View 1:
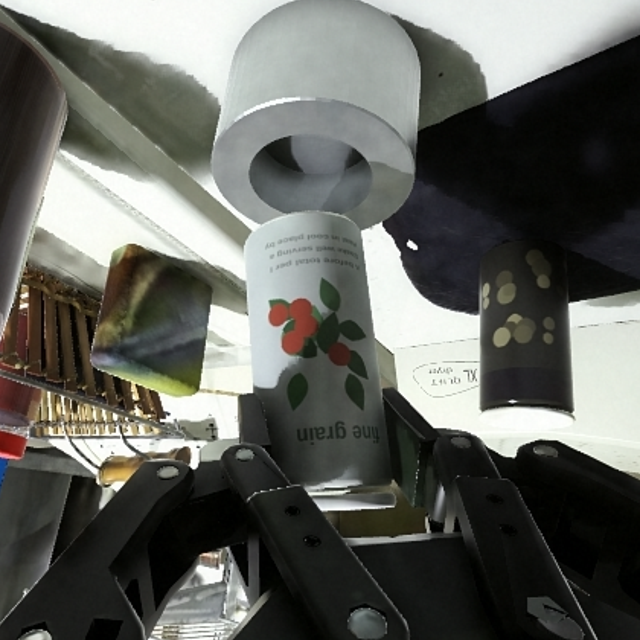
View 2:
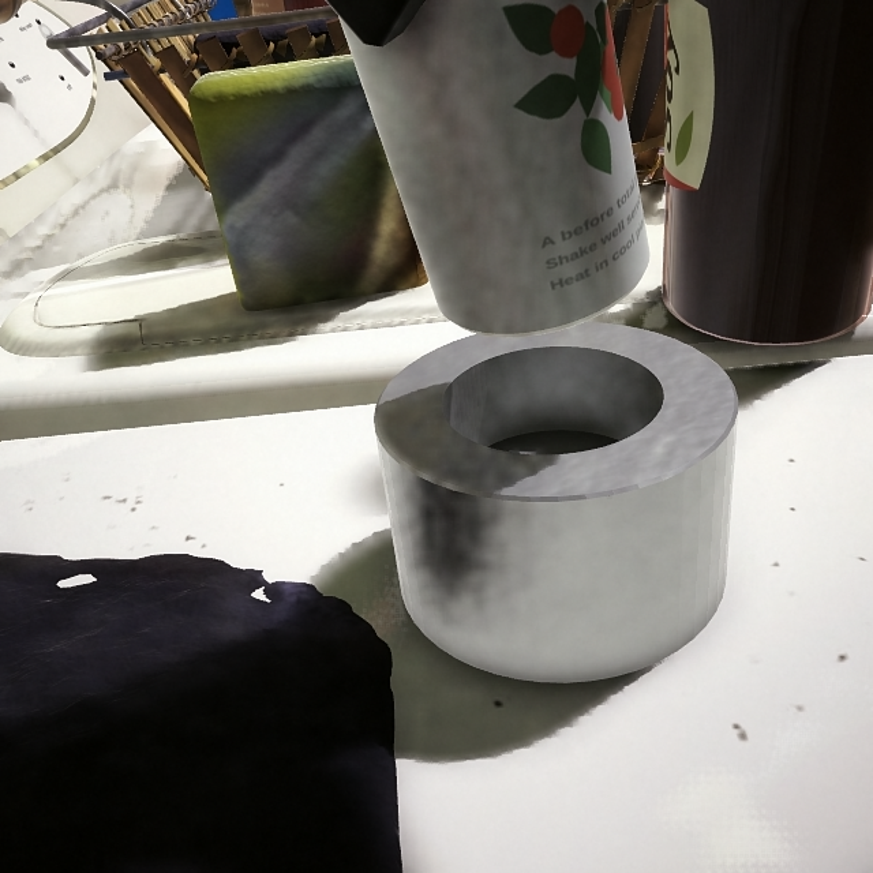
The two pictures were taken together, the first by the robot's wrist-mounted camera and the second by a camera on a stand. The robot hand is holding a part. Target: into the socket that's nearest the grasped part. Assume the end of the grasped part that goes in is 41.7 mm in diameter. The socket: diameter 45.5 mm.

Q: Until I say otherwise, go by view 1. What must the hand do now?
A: Swing the part's back end 11° left and 4° towards the camera, pivoting on its leading end. Then slide it straight in.

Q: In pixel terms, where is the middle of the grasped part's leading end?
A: (302, 240)

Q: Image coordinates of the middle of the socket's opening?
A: (309, 181)

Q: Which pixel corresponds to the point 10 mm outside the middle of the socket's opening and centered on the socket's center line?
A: (306, 203)

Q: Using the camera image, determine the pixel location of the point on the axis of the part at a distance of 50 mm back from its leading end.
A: (312, 377)

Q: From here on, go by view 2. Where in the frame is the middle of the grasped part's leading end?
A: (542, 281)

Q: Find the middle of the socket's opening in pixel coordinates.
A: (550, 395)

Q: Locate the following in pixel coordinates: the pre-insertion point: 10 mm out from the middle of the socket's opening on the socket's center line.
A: (548, 351)

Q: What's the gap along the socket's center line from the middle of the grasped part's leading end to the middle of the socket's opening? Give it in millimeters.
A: 25.1 mm

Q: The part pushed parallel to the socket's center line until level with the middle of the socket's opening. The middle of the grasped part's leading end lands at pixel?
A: (548, 395)

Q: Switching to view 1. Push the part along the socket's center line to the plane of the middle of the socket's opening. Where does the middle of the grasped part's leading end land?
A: (310, 181)

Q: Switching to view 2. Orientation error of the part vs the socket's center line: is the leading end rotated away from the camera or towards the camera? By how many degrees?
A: Away, 7°

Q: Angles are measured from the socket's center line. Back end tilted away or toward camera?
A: toward
